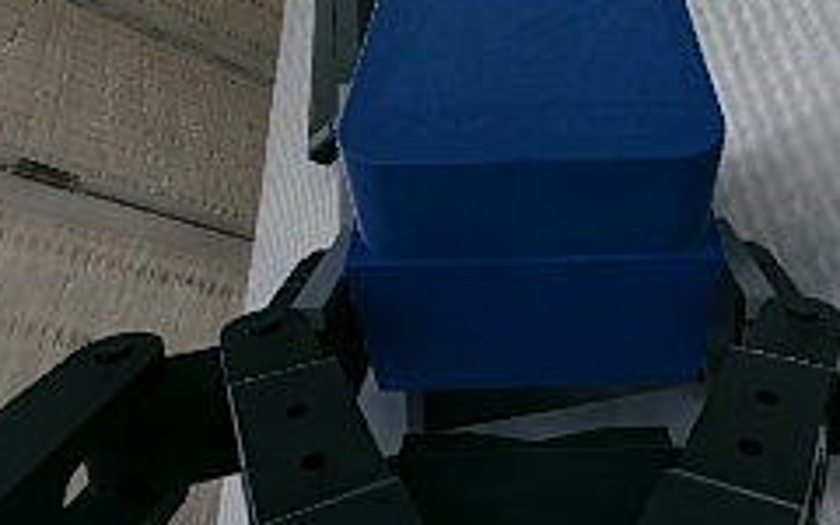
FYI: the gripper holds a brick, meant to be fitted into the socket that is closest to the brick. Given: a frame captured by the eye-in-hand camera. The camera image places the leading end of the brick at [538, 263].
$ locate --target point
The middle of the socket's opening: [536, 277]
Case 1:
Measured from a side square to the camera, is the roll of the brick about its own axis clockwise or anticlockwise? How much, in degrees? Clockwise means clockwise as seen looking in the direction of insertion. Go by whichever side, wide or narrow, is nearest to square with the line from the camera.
clockwise, 0.6°

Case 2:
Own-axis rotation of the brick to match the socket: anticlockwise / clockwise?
anticlockwise

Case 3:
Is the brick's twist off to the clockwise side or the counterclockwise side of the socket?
clockwise

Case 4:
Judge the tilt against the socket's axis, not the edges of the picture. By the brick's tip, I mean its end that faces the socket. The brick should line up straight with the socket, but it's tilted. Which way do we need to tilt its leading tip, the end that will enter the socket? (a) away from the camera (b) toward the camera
a

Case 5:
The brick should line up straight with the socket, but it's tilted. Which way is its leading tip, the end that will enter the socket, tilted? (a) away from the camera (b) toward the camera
b
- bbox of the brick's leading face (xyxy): [378, 167, 698, 392]
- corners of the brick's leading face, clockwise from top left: [415, 173], [656, 167], [698, 381], [378, 392]
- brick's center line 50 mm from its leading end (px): [533, 86]
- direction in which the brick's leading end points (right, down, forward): [-0.01, 0.76, 0.65]
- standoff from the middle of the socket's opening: 7.8 mm
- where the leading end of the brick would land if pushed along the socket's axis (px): [538, 280]
